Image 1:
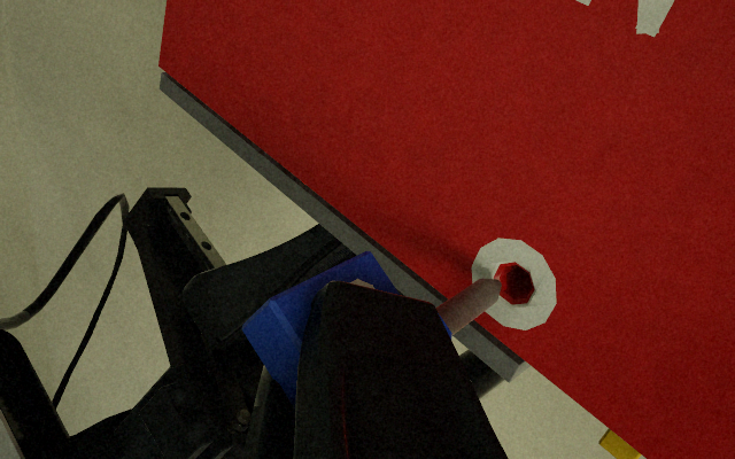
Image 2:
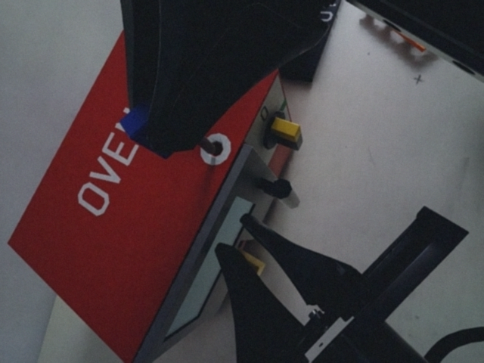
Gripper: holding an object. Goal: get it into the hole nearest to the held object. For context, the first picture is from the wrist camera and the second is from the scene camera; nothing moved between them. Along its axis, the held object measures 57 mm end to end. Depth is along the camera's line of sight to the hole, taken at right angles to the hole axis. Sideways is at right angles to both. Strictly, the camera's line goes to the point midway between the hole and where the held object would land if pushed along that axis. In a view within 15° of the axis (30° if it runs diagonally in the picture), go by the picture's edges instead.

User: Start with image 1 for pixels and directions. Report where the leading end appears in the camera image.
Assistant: (497, 283)
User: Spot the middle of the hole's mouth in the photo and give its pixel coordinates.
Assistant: (512, 284)
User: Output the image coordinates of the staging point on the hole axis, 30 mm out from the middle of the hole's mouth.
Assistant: (428, 333)
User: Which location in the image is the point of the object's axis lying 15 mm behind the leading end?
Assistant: (460, 309)
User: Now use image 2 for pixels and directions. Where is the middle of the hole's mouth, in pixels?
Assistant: (215, 149)
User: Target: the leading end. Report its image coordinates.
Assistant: (213, 152)
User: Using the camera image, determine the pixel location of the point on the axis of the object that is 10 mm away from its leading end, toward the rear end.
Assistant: (207, 146)
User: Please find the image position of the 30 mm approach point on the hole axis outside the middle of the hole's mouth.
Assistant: (190, 129)
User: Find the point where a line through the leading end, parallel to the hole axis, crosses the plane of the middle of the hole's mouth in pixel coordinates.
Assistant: (215, 153)
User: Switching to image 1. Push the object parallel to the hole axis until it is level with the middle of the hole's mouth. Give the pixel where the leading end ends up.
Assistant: (501, 281)
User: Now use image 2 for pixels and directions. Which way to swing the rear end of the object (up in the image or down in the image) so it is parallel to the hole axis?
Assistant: down
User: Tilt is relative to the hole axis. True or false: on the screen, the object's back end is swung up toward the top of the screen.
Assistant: True
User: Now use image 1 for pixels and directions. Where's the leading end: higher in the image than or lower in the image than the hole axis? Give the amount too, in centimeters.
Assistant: 0.17 cm higher
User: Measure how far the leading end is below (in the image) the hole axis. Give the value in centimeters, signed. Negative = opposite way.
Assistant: -0.17
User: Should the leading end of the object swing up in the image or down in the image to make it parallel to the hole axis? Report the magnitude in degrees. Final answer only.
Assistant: 3 degrees down
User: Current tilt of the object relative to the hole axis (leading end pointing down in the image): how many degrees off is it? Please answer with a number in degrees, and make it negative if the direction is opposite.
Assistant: -3
